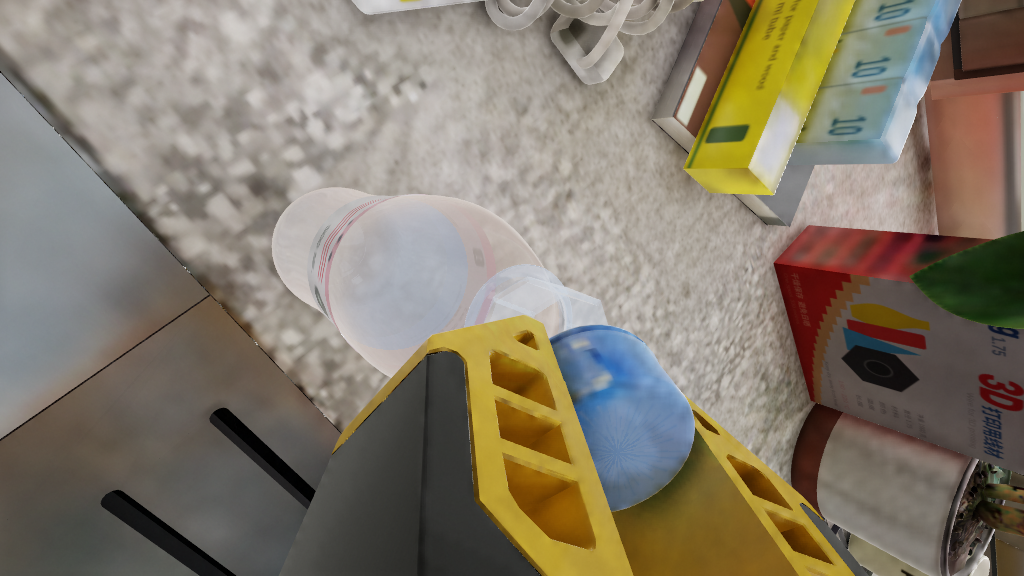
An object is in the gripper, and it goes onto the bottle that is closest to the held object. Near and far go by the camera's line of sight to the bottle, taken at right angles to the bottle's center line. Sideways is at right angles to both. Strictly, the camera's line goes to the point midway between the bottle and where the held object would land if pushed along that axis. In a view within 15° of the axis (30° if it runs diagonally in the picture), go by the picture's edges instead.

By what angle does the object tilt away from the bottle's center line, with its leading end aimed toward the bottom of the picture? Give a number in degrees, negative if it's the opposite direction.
-21

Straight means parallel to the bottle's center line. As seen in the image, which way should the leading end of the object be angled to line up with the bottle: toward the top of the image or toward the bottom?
bottom

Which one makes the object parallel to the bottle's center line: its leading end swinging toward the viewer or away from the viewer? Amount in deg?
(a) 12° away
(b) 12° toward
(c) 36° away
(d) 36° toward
b

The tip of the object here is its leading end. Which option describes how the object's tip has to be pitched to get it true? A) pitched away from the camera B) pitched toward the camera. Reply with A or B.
B
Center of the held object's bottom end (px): [583, 390]
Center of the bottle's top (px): [566, 348]
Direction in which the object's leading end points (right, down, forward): [-0.19, -0.41, 0.89]
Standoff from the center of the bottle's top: 7.6 mm
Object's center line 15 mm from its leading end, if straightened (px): [636, 418]
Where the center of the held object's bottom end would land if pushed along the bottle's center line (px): [561, 379]
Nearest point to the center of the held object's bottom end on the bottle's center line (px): [589, 358]
